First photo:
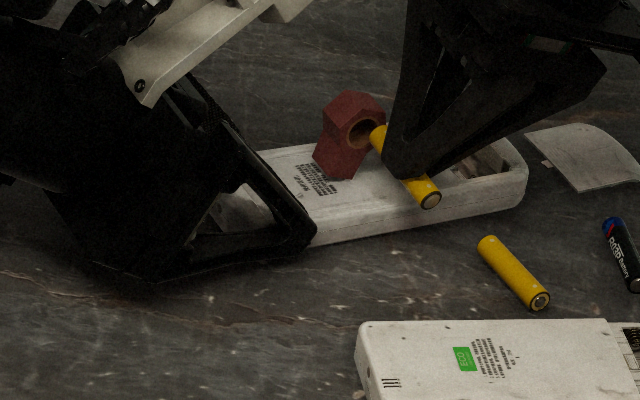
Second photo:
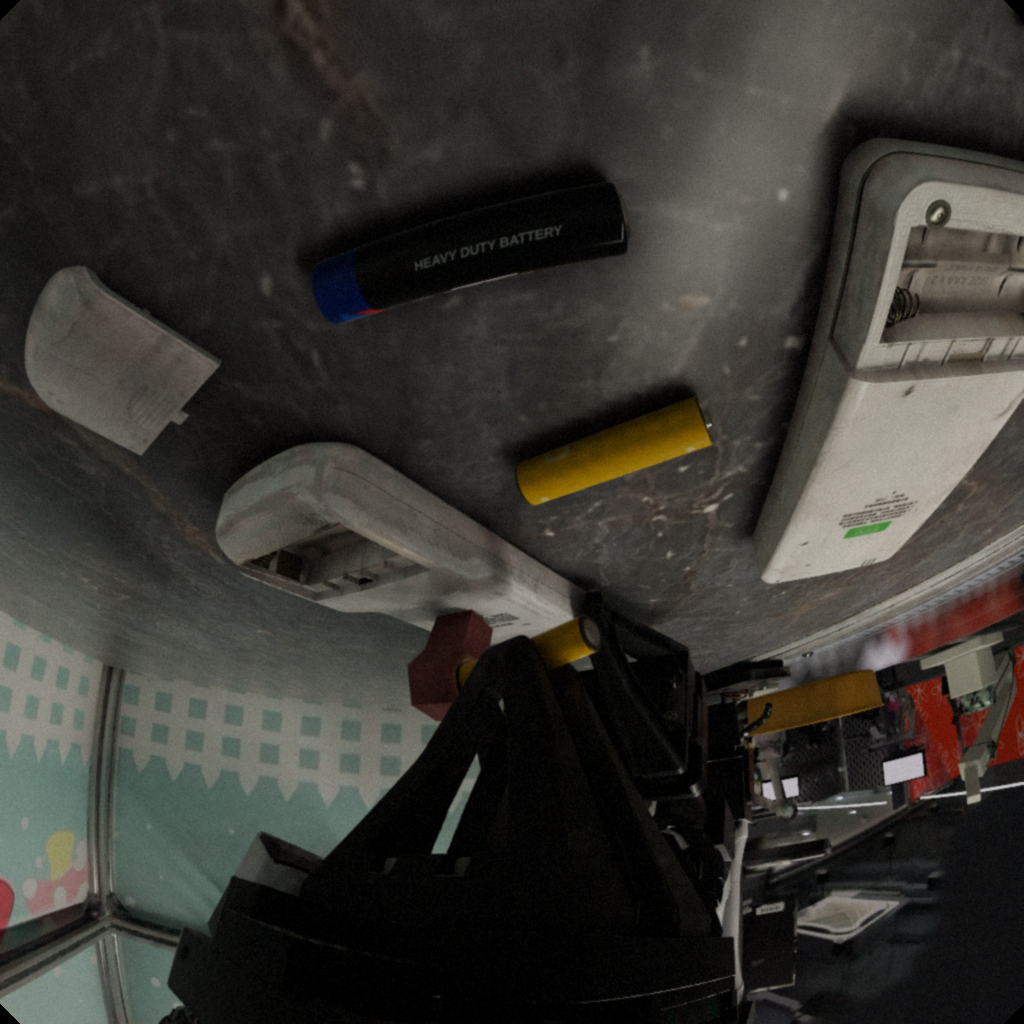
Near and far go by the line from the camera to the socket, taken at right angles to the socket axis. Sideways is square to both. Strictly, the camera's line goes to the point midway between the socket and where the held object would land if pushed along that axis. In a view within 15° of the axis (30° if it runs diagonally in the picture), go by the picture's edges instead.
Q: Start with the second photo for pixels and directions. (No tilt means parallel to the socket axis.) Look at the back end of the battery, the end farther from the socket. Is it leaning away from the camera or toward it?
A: Toward it

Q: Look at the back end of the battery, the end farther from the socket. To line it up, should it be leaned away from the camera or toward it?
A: Away

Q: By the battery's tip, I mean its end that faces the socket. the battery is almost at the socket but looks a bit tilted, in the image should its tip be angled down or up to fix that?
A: its tip should be angled up.

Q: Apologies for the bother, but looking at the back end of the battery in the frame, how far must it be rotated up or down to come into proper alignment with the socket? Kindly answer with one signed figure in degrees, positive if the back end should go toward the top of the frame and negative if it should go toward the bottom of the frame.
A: -11°

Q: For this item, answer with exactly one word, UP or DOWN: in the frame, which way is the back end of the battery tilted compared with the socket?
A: UP

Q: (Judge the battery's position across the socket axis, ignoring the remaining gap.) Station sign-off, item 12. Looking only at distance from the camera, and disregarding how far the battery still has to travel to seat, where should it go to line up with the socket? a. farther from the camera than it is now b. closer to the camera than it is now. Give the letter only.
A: a

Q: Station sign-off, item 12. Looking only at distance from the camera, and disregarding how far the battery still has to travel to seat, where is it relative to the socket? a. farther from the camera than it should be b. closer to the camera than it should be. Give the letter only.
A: b

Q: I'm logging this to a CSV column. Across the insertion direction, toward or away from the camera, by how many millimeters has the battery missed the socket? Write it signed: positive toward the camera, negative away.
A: 5.1
